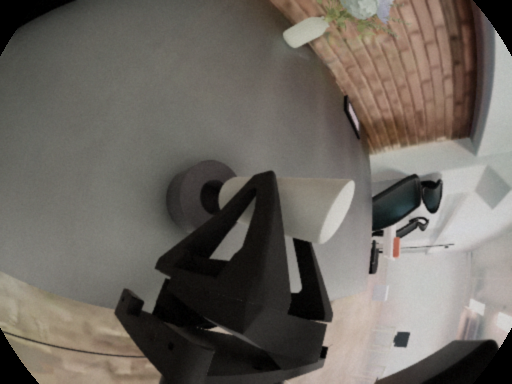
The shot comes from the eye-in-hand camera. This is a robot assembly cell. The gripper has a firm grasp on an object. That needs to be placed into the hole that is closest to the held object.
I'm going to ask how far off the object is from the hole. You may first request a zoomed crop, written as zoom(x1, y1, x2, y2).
zoom(160, 80, 430, 350)
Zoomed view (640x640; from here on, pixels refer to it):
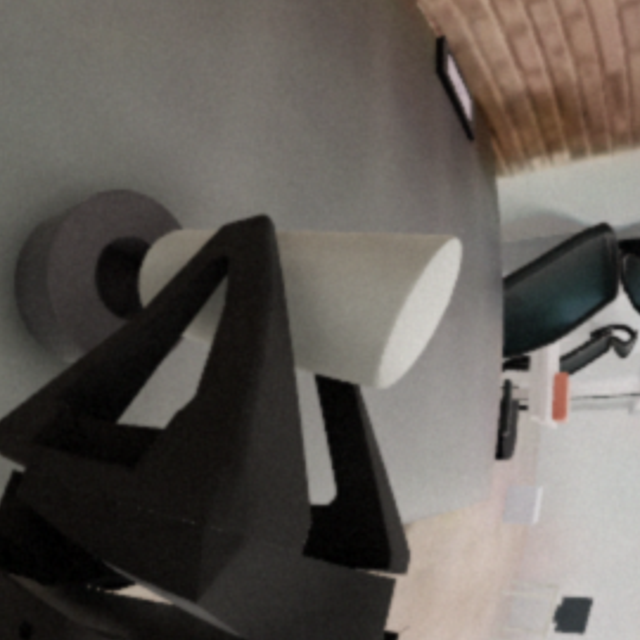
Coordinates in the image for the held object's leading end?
[181, 281]
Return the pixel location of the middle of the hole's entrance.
[131, 278]
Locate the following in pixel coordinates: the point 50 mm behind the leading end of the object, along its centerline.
[300, 299]
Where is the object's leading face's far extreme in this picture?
[219, 275]
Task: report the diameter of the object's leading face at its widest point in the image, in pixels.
103 px
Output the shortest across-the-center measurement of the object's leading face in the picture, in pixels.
82 px
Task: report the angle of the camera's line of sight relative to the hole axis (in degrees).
34°
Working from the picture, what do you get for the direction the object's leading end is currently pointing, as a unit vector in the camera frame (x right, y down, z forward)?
[-0.67, -0.06, 0.74]
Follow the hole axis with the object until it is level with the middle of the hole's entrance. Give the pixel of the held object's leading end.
[112, 290]
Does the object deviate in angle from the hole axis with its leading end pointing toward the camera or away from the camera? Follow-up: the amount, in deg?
Away, 4°
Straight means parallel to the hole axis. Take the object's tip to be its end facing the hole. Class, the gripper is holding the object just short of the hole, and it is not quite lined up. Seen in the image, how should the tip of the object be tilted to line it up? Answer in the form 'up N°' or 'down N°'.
down 10°
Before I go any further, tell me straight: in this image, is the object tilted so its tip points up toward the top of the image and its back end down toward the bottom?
Yes
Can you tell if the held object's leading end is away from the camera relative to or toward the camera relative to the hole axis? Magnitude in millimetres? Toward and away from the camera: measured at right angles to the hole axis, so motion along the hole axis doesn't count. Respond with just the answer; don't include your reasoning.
Toward, 10.1 mm
